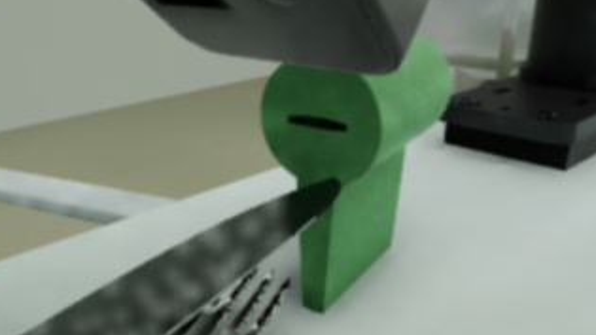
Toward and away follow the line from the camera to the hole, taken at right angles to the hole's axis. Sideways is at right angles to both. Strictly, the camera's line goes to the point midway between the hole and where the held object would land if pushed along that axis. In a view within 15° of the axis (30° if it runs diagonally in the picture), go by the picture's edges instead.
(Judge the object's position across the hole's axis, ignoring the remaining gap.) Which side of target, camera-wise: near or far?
Near.

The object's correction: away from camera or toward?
Away from the camera.

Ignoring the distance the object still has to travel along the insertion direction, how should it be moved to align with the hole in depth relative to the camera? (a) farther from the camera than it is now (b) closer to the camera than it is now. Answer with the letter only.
a

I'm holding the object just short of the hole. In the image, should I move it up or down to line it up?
up

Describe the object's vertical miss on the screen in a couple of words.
Too far down

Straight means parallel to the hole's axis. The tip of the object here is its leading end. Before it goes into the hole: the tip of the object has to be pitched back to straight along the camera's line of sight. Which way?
Away from the lens

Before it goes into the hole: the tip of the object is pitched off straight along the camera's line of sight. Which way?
Toward the lens

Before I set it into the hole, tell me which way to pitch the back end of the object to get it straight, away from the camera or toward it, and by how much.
Toward the camera by 2°
